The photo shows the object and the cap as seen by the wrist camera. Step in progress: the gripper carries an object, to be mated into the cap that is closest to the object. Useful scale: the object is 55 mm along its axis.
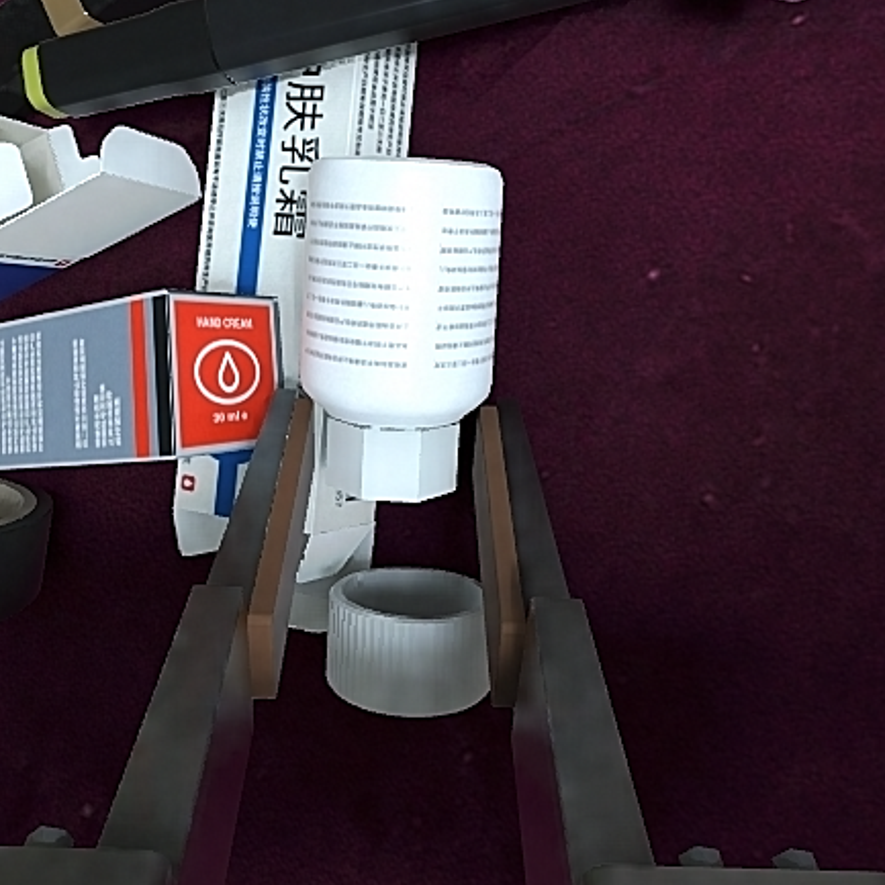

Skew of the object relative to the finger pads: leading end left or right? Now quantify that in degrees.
0 degrees

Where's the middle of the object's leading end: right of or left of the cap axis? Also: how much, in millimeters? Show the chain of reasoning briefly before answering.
Leading end at [391, 479], cap at [413, 591]
Gap along the axis ≈ 19.7 mm
Pushed straight in, it lands at [385, 593]
Its miss has a component of 27.6 px left
Scale that way ≈ 5.7 px/mm
Offset = 27.6 / 5.7 = 4.8 mm
So: 4.8 mm left

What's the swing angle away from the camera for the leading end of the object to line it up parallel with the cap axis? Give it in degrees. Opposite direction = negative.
-7

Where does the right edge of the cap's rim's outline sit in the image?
[485, 594]

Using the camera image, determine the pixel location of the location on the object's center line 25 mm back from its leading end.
[398, 337]

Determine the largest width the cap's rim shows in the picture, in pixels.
144

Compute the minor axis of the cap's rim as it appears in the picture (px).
46

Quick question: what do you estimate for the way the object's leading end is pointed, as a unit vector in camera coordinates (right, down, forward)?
[-0.05, 1.00, 0.07]

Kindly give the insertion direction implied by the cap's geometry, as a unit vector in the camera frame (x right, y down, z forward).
[-0.05, 1.00, -0.06]
